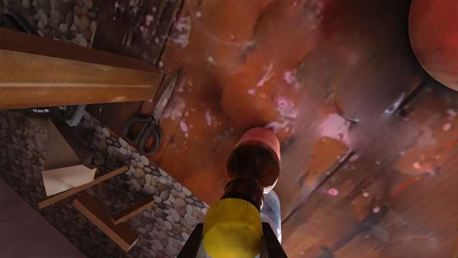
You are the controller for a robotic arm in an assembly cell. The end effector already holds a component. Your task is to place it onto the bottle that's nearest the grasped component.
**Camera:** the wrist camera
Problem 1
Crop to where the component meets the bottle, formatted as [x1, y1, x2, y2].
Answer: [190, 158, 290, 258]
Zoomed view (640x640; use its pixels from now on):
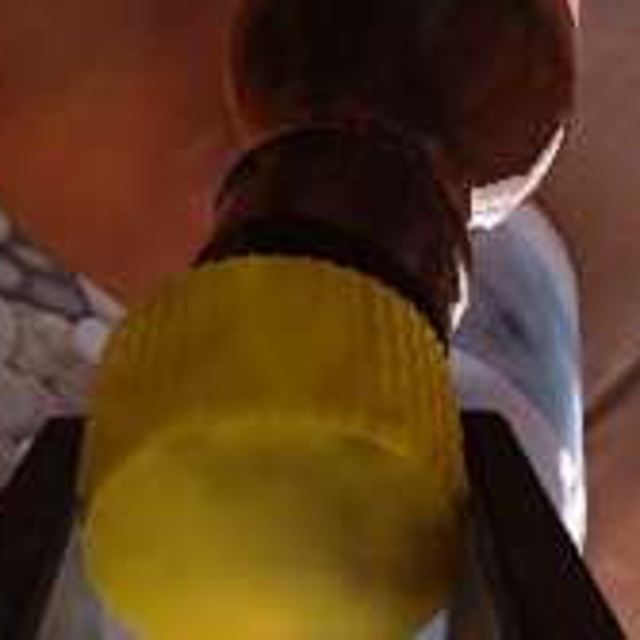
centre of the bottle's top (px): (309, 340)
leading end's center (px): (273, 390)
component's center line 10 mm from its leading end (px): (272, 503)
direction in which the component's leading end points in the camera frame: [0.03, -0.38, 0.93]
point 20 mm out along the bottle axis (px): (248, 527)
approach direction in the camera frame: [0.28, -0.21, 0.94]
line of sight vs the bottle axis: 41°
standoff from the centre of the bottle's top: 5 mm
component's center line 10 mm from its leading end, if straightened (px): (240, 483)
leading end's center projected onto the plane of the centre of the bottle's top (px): (287, 347)
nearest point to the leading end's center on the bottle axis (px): (295, 382)

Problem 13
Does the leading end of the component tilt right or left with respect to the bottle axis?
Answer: left

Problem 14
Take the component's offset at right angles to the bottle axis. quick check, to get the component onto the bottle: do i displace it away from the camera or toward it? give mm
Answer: toward the camera, 2 mm

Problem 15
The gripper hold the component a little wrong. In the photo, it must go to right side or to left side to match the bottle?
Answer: Right side

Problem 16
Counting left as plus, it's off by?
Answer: 2 mm

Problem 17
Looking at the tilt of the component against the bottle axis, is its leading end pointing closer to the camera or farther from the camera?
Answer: closer

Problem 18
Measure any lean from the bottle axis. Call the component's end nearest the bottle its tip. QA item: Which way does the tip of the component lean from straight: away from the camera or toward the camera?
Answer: The tip leans 5° toward the camera.
